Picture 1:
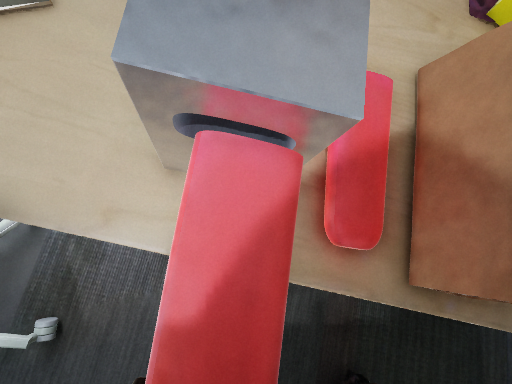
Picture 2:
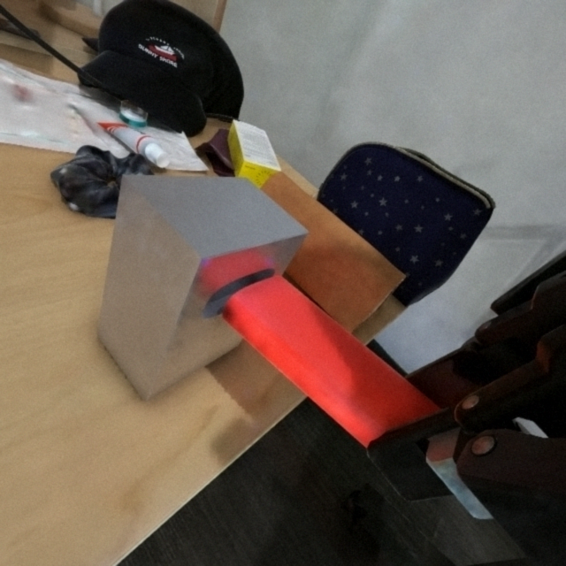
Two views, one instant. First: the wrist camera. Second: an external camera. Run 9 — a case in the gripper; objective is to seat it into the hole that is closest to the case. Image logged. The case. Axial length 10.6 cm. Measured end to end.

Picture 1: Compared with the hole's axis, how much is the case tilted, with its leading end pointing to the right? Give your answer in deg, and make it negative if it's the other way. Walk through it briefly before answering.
Leading end at (249,151)
50 mm back along its center line: (228,286)
If it were straight, that would be at (229,285)
The difference has a component of 0.9 px to the left
At about 2.96 px/mm, that's 0.9 / 2.96 = 0.3 mm
Its tail end leans asin(0.3 / 50) = 0° that way
Answer: 0

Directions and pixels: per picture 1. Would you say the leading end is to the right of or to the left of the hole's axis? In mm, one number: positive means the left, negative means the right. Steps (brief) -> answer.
Leading end at (249,151), hole at (235,136)
Gap along the axis ≈ 4.2 mm
Pushed straight in, it lands at (251,141)
Its miss has a component of 16.6 px to the right
Scale that way ≈ 2.58 px/mm
Offset = 16.6 / 2.58 = 6.4 mm
Answer: -6.4

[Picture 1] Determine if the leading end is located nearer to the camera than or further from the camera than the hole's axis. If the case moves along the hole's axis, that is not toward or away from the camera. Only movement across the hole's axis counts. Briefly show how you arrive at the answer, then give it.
Picture 1: leading end at (249,151), hole at (235,136)
Picture 2: leading end at (255,296), hole at (242,291)
Let g be the gap along the axis, d the offset away from picture 1's camera, and s the offset to the right in picture 1
s ≈ 6.4 mm
In picture 1 it looks 4.7 mm out along the axis: 0.92 g + 0.4 d - 0.01 s = 4.7
In picture 2 it looks 3.1 mm across the axis (right is positive): -0.67 d + 0.74 s = 3.1
Solving: g = 4.1 mm, d = 2.4 mm
Answer: Further

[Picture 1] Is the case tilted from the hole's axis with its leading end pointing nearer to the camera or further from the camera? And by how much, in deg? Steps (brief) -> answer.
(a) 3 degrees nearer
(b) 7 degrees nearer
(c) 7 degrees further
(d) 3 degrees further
If it were straight, the case would be seen about 69° from end-on
It's seen about 62° from end-on
Its tail end leans 69 - 62 = 7° nearer to the camera, so its leading end points further from the camera
Answer: c
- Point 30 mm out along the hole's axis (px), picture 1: (222,213)
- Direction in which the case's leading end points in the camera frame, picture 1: [0.13, -0.93, 0.34]
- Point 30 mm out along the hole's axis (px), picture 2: (285,336)
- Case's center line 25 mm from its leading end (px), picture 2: (292,327)
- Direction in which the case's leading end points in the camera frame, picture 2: [-0.73, -0.58, 0.36]
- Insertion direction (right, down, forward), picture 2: [-0.69, -0.67, 0.28]
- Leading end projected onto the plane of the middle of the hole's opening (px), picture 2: (249,290)
